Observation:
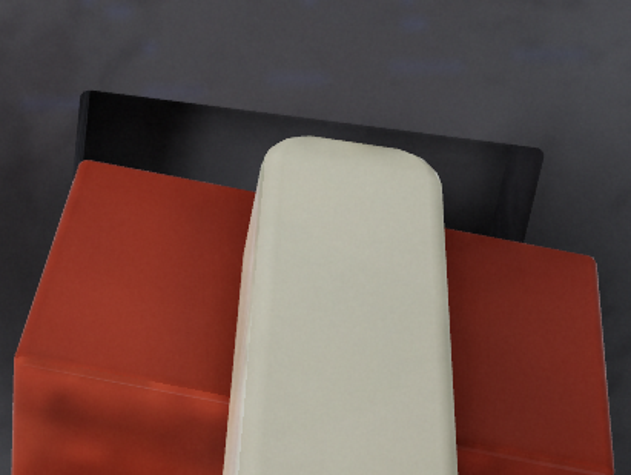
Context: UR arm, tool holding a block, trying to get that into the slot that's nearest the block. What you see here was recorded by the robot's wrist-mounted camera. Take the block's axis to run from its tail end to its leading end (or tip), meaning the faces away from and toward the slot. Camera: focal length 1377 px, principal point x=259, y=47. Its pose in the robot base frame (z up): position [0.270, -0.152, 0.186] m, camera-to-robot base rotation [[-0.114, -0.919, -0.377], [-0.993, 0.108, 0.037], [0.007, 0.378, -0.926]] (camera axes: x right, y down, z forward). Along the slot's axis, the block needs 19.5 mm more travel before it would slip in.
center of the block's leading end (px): x=319, y=286
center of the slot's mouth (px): x=299, y=217
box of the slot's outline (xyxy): [61, 88, 547, 336]
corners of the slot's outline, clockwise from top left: x=81, y=88, x=547, y=149, x=500, y=336, x=61, y=283
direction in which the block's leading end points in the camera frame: [0.13, -0.62, 0.78]
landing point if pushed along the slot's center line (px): x=312, y=207

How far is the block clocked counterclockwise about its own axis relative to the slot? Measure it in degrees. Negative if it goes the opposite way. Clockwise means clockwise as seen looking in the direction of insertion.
-1

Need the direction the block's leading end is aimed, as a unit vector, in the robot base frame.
[0.26, -0.16, -0.95]

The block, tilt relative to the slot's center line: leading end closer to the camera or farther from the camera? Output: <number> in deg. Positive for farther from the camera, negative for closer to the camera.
-15

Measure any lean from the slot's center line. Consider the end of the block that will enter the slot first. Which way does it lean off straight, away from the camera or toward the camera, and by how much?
Toward the camera, 15°

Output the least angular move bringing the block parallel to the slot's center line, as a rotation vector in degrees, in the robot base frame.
[10, 15, 0]

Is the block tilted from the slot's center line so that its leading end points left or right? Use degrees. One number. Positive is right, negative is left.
+9

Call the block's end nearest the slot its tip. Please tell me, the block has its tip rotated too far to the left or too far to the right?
Too far to the right.

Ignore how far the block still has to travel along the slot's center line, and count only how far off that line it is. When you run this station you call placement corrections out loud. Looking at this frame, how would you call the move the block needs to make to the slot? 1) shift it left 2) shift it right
1

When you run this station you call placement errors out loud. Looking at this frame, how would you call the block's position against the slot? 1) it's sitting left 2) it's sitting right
2

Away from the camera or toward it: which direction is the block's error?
Toward the camera.

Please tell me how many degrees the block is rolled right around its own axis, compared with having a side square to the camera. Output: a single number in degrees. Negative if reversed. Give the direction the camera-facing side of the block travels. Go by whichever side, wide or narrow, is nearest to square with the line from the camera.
+5
